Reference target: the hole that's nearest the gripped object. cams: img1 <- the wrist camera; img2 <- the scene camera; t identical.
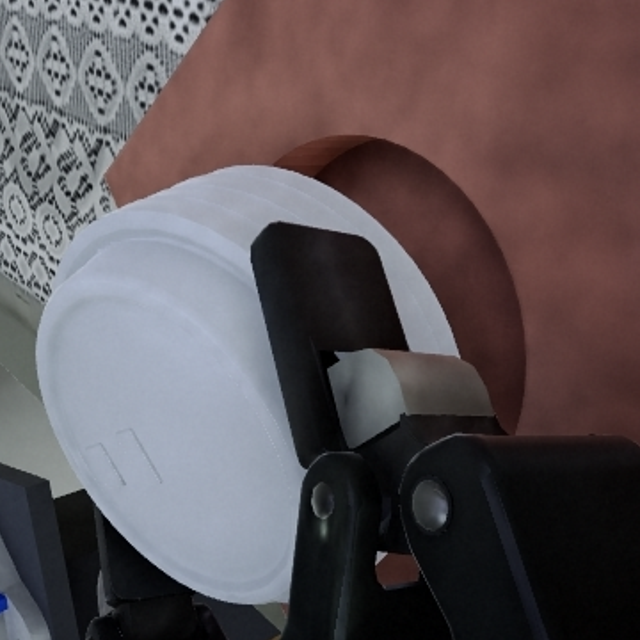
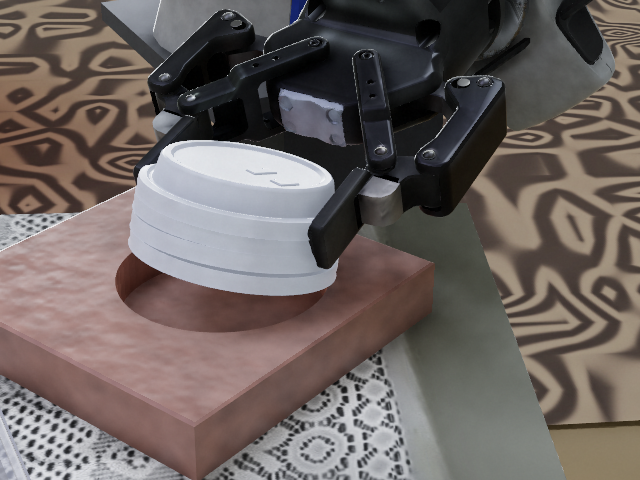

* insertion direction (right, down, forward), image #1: [0.72, -0.22, 0.66]
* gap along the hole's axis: 10.5 mm
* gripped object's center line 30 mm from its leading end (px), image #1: [192, 431]

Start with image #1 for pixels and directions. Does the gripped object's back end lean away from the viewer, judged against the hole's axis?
no

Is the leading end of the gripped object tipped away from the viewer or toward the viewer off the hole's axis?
away
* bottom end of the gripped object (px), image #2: [232, 258]
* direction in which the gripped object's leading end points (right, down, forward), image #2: [-0.18, 0.95, 0.27]

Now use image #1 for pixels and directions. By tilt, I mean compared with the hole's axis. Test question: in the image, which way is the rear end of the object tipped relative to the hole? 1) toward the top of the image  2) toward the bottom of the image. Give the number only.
2

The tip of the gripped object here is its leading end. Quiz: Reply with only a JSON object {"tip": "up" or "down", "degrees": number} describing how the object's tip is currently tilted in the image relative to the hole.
{"tip": "up", "degrees": 16}
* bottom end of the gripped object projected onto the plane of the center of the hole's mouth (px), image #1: [322, 351]
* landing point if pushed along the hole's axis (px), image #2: [233, 281]
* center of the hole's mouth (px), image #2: [223, 275]
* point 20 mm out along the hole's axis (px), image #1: [274, 362]
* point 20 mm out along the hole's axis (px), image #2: [221, 230]
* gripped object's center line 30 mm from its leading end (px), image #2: [245, 185]
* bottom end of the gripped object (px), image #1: [287, 361]

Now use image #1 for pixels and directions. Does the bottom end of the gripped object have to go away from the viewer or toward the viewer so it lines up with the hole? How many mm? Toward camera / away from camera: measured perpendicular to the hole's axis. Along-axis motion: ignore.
toward, 6.7 mm

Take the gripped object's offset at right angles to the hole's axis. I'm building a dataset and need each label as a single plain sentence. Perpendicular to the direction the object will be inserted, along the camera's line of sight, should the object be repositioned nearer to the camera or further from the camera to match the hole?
It should be repositioned nearer to the camera.
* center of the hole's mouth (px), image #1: [342, 344]
